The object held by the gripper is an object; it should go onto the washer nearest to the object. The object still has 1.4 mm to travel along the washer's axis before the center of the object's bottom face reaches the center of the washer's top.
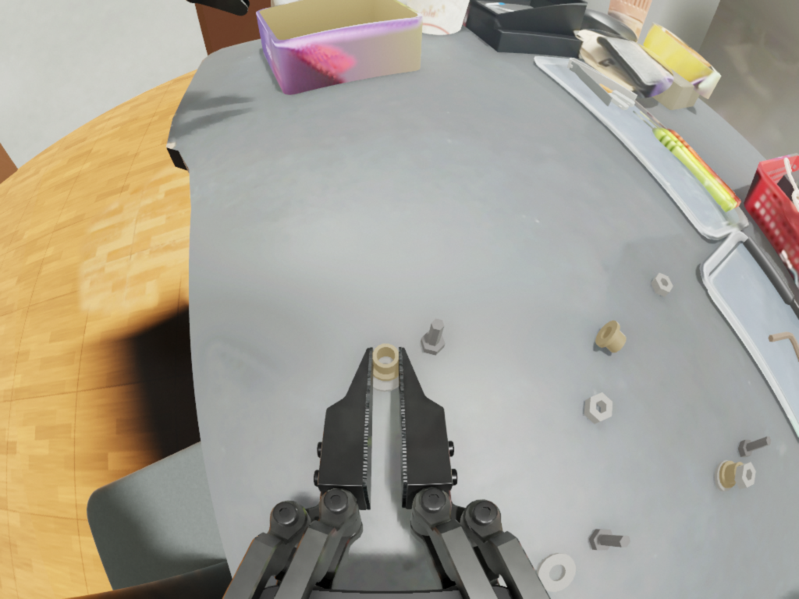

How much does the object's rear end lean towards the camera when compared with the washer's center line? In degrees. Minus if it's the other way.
-2
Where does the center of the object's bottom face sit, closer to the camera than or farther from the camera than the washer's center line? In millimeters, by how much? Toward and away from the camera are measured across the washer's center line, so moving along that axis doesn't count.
2 mm farther
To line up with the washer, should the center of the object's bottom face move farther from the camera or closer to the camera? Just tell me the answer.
Closer
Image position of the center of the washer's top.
[384, 371]
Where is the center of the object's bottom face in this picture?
[385, 364]
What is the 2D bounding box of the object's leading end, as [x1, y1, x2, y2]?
[368, 348, 403, 380]
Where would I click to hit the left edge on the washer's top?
[364, 371]
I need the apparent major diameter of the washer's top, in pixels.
40
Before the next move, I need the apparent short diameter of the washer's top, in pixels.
38
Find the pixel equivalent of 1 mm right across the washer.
2.5
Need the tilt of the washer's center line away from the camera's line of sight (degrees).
19
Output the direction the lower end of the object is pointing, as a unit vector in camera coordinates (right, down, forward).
[-0.03, 0.53, 0.85]
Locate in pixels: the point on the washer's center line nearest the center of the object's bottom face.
[384, 369]
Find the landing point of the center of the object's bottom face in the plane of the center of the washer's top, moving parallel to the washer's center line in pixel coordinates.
[385, 365]
